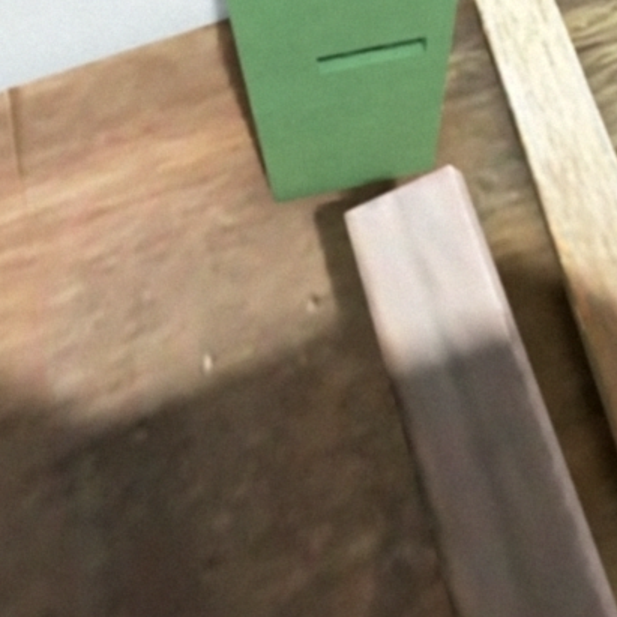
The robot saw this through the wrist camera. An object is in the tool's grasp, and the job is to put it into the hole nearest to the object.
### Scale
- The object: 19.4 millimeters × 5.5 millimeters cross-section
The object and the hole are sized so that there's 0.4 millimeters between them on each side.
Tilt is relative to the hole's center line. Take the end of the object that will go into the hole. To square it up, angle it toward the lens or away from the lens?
Away from the lens

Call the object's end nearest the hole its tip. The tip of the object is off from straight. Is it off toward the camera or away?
toward

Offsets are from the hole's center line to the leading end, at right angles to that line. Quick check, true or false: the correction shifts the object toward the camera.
False

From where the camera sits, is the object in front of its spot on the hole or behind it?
in front

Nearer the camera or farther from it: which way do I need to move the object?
Farther from it.

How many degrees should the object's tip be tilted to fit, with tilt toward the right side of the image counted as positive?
4°

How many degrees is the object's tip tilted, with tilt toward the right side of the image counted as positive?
-4°

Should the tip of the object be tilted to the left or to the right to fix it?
The tip should be tilted to the right.
